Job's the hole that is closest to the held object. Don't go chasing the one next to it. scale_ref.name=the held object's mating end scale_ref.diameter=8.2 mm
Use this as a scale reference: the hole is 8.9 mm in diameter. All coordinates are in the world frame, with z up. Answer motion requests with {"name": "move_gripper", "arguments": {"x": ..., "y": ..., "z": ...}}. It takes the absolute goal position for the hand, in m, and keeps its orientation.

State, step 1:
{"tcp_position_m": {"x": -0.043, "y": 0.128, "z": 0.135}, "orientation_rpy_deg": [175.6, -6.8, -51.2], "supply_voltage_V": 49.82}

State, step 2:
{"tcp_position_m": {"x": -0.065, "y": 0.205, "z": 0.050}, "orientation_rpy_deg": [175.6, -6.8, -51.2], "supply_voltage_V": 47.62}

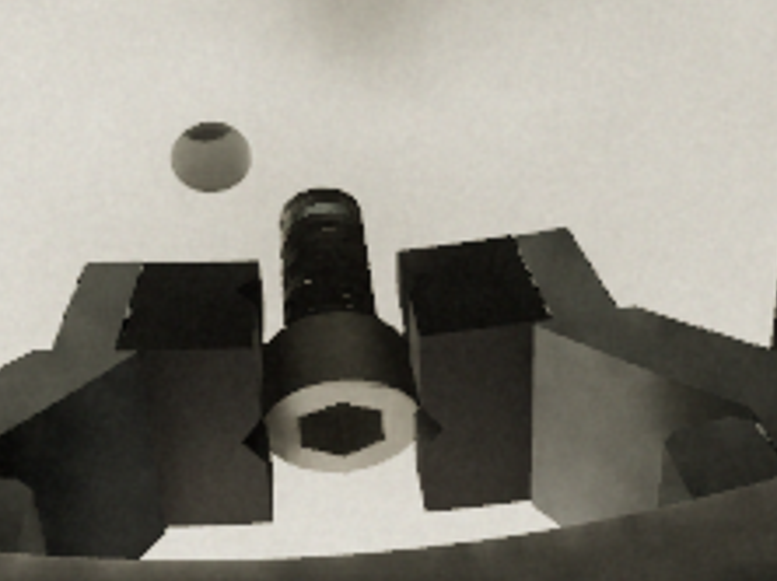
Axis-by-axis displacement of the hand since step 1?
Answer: {"x": -0.022, "y": 0.077, "z": -0.085}
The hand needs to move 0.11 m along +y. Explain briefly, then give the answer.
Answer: Now at {"x": -0.065, "y": 0.205, "z": 0.050}
Move by {"x": 0.000, "y": 0.110, "z": 0.000}
x: -0.065 + 0.000 = -0.065
y: 0.205 + 0.110 = 0.315
z: 0.050 + 0.000 = 0.050
Answer: {"name": "move_gripper", "arguments": {"x": -0.065, "y": 0.315, "z": 0.050}}
